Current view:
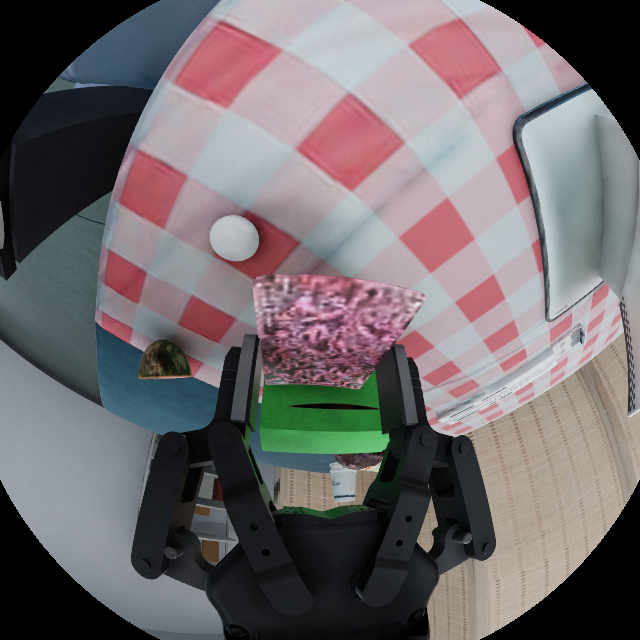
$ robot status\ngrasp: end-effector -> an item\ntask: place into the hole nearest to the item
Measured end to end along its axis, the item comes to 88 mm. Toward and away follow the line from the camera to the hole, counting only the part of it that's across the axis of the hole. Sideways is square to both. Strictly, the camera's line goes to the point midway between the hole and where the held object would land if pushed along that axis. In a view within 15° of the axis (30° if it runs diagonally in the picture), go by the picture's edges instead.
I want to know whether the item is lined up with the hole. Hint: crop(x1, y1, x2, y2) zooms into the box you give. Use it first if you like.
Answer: crop(170, 210, 420, 460)
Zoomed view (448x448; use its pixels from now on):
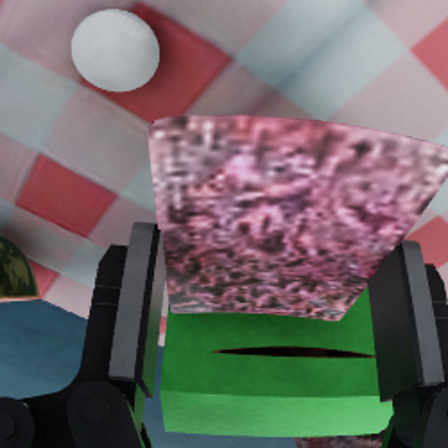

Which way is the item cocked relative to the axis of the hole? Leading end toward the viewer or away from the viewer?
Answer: Away

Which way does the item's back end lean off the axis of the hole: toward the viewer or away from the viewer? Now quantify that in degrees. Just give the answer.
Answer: Toward, 8 degrees

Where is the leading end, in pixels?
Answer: [256, 315]

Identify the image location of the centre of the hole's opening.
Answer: [298, 351]

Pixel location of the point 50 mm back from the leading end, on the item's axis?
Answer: [280, 241]

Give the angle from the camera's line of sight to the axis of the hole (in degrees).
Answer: 28 degrees

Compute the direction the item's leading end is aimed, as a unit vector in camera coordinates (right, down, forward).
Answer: [-0.14, 0.59, 0.80]

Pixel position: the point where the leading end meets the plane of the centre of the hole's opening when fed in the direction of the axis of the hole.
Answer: [248, 337]
